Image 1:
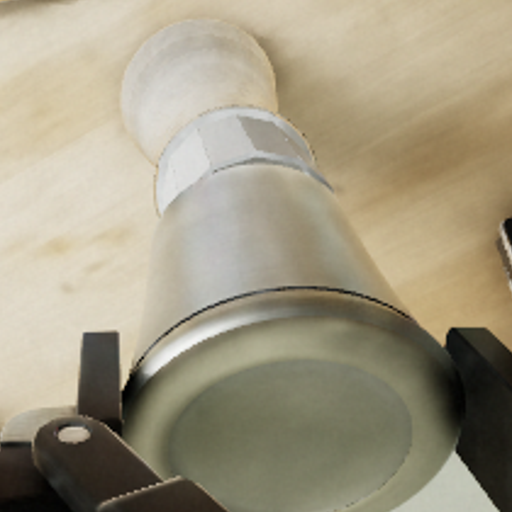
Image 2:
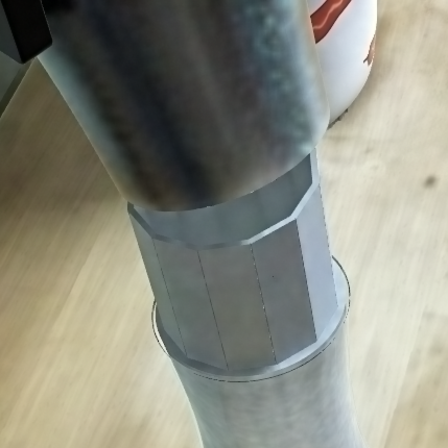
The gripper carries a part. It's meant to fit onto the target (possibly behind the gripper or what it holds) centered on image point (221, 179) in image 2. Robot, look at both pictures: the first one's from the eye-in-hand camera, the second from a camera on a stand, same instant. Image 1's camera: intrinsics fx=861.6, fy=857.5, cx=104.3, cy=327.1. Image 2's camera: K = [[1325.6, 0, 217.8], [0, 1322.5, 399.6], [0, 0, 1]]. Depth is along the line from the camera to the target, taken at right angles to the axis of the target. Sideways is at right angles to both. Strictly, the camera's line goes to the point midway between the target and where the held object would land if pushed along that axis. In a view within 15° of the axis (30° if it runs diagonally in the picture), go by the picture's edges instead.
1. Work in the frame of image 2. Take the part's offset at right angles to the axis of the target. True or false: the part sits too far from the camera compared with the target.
True

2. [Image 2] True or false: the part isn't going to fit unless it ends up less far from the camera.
True

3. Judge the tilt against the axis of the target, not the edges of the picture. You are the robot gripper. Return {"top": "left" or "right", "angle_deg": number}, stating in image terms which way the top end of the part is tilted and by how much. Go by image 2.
{"top": "left", "angle_deg": 8}

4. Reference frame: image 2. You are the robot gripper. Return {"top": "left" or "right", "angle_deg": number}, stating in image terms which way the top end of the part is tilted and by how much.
{"top": "left", "angle_deg": 8}

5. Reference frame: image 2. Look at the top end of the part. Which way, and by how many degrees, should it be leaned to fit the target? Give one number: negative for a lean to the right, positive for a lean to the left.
-8°

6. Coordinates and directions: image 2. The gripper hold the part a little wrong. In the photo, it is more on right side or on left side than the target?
Right side

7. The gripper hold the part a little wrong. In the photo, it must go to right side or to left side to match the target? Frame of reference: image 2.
Left side

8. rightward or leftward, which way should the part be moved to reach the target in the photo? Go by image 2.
leftward

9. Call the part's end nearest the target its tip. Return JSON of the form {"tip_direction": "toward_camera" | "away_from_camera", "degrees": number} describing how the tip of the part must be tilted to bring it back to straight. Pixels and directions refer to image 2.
{"tip_direction": "away_from_camera", "degrees": 12}
